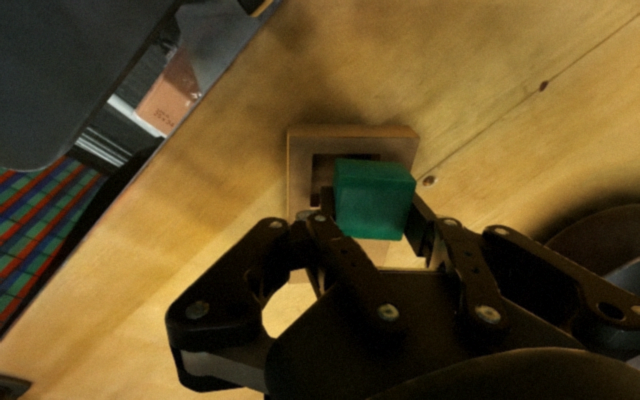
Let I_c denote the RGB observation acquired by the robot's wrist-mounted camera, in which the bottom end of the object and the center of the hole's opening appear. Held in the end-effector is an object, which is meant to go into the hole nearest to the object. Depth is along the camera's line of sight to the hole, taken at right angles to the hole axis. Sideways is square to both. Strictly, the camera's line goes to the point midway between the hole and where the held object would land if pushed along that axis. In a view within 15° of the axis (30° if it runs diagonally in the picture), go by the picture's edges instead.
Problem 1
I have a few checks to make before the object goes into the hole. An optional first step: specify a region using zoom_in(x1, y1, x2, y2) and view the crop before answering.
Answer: zoom_in(260, 100, 460, 300)
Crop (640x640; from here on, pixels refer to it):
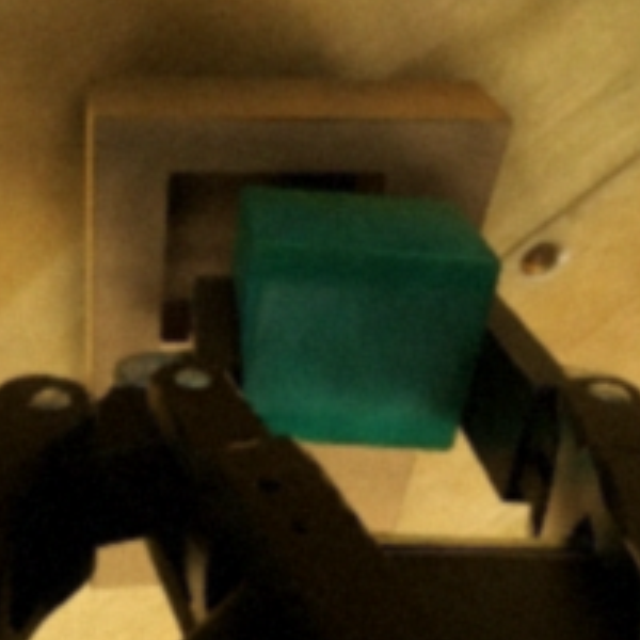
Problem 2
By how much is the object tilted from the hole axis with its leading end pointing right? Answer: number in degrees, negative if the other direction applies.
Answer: 2
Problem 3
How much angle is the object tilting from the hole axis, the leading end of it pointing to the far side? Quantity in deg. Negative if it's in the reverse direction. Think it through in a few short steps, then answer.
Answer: If it were straight, the object would be seen about 38° from end-on
It's seen about 28° from end-on
Its rear end leans 38 - 28 = 10° to the near side, so its leading end points to the far side
Answer: 10
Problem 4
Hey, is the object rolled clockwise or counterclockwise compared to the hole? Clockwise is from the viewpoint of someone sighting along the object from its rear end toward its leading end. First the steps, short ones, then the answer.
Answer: Across its leading end, its midline runs from [229, 277] to [437, 291]
Matched to the hole, that would run from [229, 280] to [437, 288]
So it's rolled about 2° clockwise
Answer: Clockwise
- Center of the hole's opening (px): [268, 262]
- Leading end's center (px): [334, 284]
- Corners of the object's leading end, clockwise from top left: [240, 182], [459, 199], [417, 374], [219, 362]
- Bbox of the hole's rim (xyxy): [158, 171, 388, 344]
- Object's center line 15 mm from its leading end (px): [348, 322]
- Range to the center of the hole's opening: 18.1 cm
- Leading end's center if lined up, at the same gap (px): [279, 292]
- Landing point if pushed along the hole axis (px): [320, 254]
